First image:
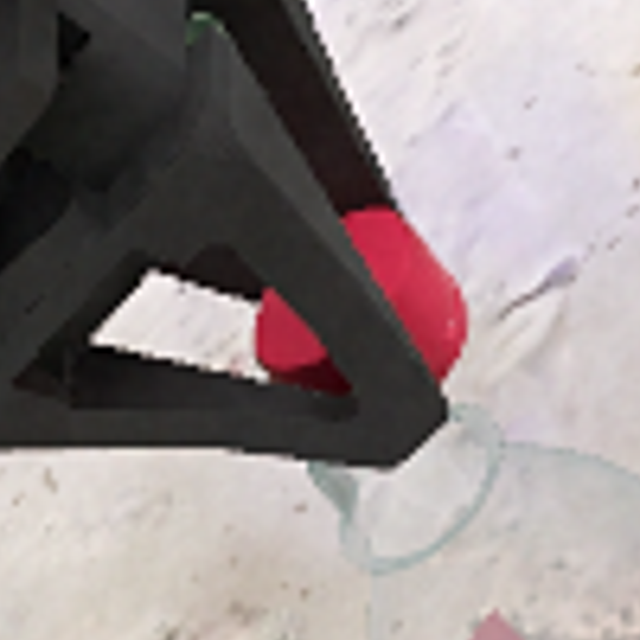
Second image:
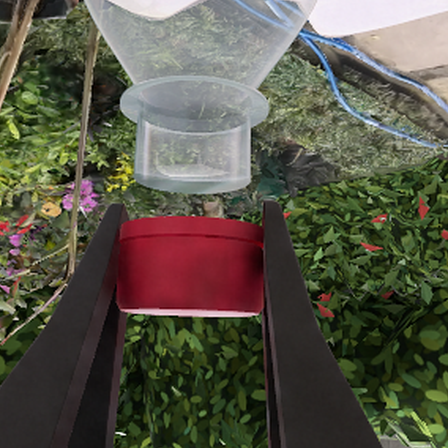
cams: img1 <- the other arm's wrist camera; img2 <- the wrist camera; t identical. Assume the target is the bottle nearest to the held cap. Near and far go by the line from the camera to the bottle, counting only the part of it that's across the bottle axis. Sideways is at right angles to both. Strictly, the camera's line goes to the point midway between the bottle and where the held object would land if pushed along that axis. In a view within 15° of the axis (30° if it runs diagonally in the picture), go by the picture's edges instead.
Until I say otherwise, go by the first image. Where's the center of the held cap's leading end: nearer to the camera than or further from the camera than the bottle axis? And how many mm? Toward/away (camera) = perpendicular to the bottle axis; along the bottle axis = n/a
nearer, 4.1 mm

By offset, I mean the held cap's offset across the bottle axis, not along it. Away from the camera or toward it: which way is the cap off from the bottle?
toward
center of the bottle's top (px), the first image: [367, 427]
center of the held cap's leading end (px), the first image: [386, 364]
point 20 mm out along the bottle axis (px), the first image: [301, 346]
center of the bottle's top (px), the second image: [191, 179]
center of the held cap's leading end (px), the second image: [192, 229]
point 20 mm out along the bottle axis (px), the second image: [188, 275]
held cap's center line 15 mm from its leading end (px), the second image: [190, 299]
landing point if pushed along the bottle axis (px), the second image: [193, 190]
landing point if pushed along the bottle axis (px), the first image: [414, 400]

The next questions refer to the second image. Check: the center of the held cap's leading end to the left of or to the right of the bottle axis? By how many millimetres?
right, 0.5 mm
